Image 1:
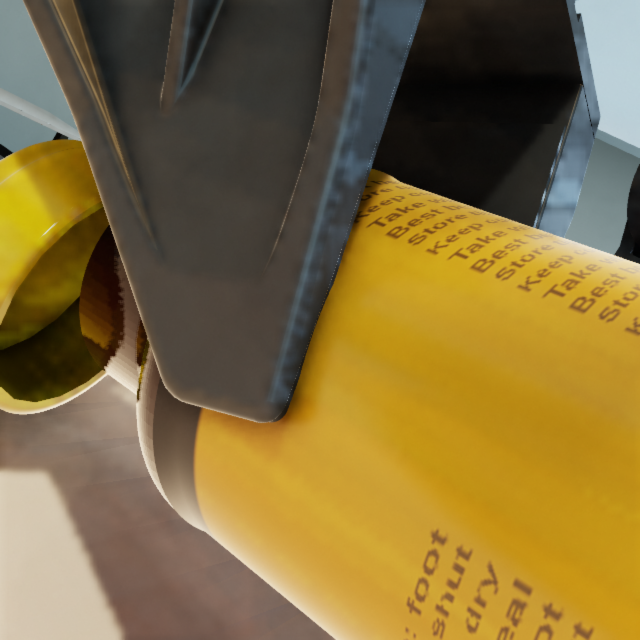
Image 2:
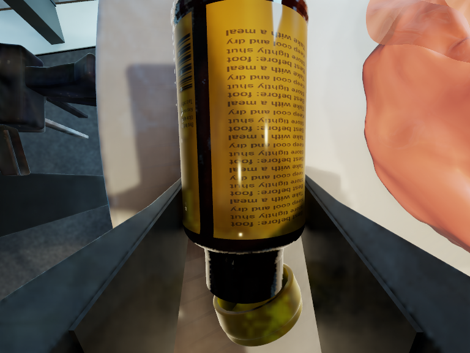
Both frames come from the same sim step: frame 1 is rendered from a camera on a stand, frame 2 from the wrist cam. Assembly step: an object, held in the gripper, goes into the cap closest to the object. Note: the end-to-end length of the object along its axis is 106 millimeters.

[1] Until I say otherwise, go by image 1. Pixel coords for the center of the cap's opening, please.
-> [95, 303]
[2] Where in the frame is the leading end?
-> [178, 284]
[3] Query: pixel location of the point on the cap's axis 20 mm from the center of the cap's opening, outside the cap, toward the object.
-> [196, 379]
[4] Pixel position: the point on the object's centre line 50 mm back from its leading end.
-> [461, 443]
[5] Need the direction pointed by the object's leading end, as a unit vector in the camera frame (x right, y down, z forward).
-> [-0.73, -0.37, 0.57]
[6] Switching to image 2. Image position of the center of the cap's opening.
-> [252, 284]
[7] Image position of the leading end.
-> [244, 277]
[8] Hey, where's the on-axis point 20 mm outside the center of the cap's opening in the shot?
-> [237, 245]
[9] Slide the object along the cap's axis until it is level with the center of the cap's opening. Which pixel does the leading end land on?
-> [251, 296]
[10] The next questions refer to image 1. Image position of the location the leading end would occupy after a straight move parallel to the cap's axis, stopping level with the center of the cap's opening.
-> [135, 253]
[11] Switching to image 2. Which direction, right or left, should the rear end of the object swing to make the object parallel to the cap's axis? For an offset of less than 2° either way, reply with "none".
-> left
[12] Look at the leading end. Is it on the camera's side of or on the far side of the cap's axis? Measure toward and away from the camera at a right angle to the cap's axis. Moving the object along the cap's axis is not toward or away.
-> camera's side
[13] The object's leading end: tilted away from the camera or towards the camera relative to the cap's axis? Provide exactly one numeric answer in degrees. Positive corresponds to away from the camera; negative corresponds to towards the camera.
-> 7.8
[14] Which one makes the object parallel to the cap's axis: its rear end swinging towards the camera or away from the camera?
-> away
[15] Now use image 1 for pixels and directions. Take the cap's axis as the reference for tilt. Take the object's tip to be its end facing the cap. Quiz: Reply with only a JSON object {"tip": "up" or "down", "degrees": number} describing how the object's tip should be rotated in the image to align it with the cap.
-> {"tip": "up", "degrees": 3.5}
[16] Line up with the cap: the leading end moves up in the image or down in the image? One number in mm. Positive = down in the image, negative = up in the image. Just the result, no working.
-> 9
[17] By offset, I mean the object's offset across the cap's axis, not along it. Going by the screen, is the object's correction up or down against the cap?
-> The correction is down on the screen.
